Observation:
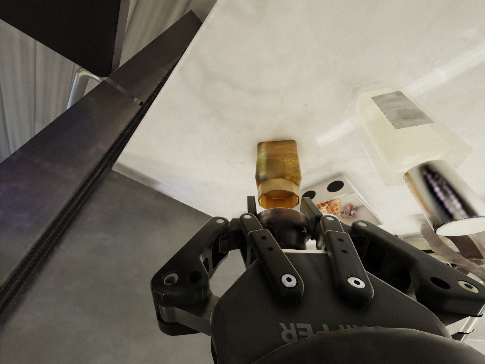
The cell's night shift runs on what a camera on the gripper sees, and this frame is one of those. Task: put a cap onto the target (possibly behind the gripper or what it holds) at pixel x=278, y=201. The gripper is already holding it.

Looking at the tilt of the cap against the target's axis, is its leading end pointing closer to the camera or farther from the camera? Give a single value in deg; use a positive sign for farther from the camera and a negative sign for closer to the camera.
8

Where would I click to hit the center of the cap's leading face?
[279, 221]

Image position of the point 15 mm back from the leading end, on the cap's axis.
[281, 237]

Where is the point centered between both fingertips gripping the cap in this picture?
[276, 205]

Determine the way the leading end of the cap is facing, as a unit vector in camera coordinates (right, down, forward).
[0.09, -0.70, 0.71]

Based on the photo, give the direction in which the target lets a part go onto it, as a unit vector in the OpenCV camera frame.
[0.07, -0.79, 0.61]

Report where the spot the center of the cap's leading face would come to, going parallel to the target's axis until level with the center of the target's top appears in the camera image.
[278, 199]

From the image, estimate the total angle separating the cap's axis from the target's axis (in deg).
8
